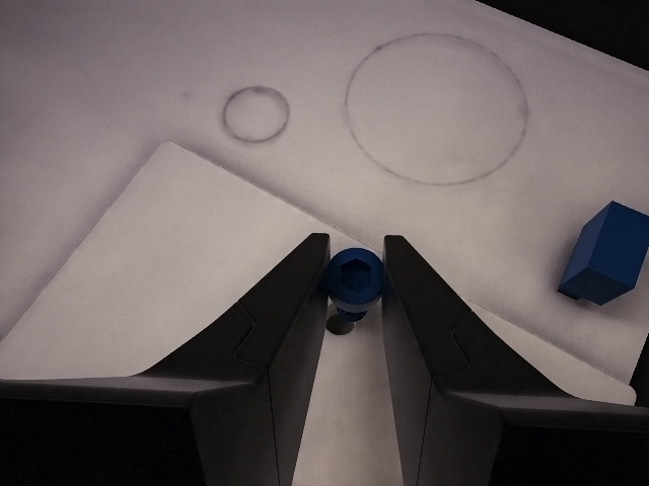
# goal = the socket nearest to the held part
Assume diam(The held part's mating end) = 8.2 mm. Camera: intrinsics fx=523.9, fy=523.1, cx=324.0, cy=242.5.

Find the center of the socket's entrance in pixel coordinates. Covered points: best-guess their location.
[339, 318]
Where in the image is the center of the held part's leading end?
[352, 306]
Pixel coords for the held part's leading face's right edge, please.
[367, 306]
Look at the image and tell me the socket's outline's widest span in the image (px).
34 px
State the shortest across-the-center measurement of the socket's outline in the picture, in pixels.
33 px
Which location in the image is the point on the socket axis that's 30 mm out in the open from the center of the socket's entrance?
[340, 286]
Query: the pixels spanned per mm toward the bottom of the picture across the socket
3.6
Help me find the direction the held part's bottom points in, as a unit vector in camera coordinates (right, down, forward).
[0.02, 0.35, 0.93]
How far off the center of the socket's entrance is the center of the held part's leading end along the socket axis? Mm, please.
Unclear when looking along the axis: about 0 to 14 mm. A look from the side would help.
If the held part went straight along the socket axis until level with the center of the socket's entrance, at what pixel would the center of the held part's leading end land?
[351, 311]
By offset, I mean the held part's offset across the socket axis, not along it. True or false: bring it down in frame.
True
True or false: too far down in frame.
False
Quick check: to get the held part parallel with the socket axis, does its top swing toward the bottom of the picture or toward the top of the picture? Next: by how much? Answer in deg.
0°
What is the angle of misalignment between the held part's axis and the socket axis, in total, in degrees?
0°
